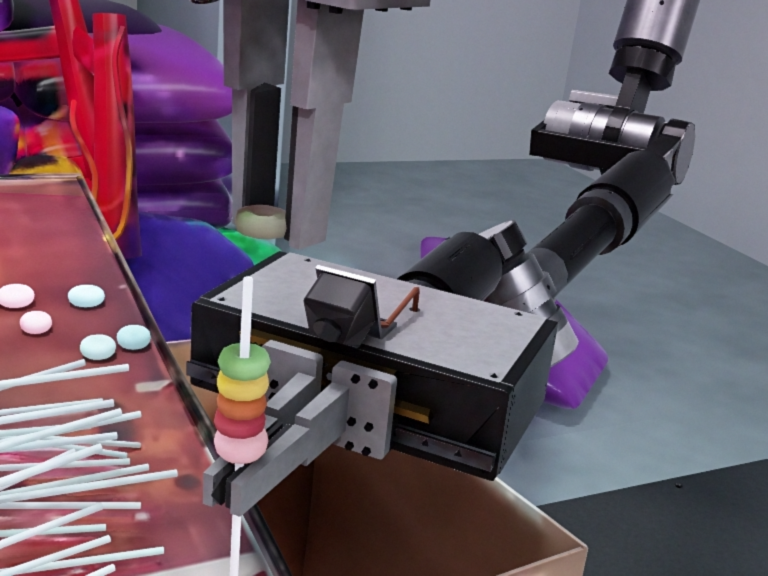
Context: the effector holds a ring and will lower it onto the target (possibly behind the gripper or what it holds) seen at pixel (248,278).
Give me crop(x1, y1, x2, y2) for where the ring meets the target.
crop(200, 200, 340, 340)
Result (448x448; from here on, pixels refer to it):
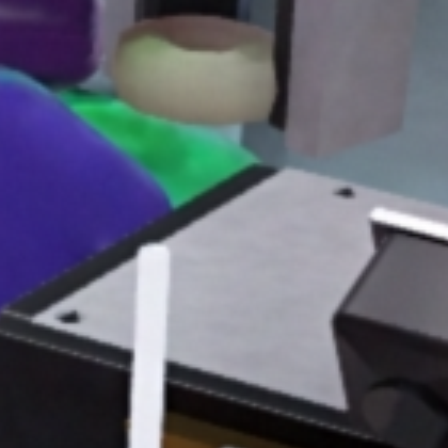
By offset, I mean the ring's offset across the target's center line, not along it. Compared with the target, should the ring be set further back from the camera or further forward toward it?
Further back
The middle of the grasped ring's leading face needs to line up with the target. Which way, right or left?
left
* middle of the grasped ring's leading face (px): (199, 105)
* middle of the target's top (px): (155, 249)
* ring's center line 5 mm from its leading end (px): (202, 59)
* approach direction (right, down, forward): [-0.11, 0.92, 0.39]
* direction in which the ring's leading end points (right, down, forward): [-0.11, 0.92, 0.38]
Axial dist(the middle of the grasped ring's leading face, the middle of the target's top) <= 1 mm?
no
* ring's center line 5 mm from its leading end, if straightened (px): (202, 59)
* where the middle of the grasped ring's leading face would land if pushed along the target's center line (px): (189, 262)
